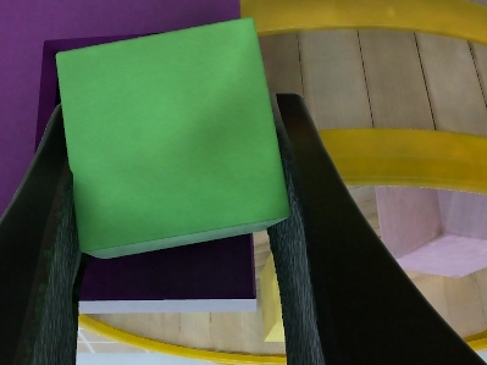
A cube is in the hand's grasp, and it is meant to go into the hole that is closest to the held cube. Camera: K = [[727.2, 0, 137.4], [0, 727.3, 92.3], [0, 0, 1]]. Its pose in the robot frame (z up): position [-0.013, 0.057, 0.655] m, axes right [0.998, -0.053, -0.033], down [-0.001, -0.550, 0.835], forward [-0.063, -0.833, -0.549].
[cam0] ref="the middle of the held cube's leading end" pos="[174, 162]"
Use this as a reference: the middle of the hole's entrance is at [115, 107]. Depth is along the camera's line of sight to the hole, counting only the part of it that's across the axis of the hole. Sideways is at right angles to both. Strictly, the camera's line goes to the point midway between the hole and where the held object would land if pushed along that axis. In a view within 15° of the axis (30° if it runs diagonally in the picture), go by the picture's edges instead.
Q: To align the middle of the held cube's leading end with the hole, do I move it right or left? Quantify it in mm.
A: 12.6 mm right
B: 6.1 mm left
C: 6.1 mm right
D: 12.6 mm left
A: B
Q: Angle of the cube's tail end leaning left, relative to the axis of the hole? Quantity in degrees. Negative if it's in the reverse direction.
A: -2
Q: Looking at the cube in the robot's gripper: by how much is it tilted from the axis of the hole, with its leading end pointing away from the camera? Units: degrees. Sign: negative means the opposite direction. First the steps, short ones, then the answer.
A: If it were straight, the cube would be seen about 16° from end-on
It's seen about 9° from end-on
Its tail end leans 16 - 9 = 7° towards the camera, so its leading end points away from the camera
Answer: 7
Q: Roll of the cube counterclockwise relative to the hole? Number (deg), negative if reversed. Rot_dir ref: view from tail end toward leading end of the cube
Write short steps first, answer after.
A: Across its leading end, its midline runs from [91, 177] to [257, 148]
Matched to the hole, that would run from [90, 164] to [259, 161]
So it's rolled about 9° counterclockwise
Answer: 9
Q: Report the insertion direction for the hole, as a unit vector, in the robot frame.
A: [0.09, -0.97, -0.22]
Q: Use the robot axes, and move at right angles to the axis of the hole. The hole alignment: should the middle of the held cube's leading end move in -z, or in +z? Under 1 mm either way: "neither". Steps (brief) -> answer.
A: Move right ≈ -6.1 mm, along [0.90, 0.18, -0.40]
Move away from the camera ≈ 19.5 mm, along [-0.43, 0.16, -0.89]
z: -6.1 × -0.4 + 19.5 × -0.89 = -14.9 mm
Answer: -z
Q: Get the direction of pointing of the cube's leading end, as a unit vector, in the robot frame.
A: [0.00, -0.95, -0.32]
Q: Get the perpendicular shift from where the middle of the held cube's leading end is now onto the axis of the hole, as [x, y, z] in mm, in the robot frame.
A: [-13.9, 2.1, -14.9]
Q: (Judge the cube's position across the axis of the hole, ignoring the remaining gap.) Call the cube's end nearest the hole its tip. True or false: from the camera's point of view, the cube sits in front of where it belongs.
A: True
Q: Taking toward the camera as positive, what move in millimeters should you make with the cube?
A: -19.5 mm
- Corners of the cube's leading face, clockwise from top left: [79, 100], [241, 71], [275, 229], [104, 259]
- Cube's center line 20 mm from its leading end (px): [173, 145]
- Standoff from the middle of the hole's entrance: 6.3 mm
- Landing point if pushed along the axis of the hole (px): [177, 170]
